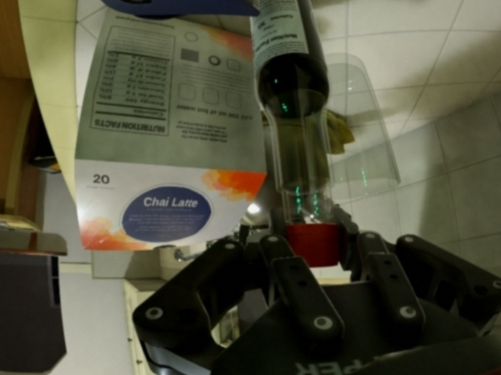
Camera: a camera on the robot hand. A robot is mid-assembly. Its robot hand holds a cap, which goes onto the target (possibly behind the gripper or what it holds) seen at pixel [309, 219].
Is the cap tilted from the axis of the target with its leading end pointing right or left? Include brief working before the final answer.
Leading end at (309, 225)
20 mm back along its center line: (310, 261)
If it were straight, that would be at (312, 261)
The difference has a component of 2.5 px left
At about 1.82 px/mm, that's 2.5 / 1.82 = 1.4 mm
Its back end leans asin(1.4 / 20) = 4° that way, so its leading end points right
Answer: Right
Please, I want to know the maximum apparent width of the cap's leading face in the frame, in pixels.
57 px
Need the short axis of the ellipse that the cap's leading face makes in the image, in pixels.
5 px
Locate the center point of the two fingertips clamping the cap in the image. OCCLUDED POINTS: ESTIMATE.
(305, 223)
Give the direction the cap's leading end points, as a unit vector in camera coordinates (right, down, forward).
[0.00, -0.97, 0.23]
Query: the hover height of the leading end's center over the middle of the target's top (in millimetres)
2.6 mm
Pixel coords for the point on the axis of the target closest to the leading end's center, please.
(309, 224)
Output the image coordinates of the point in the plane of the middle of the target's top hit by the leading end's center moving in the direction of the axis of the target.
(308, 221)
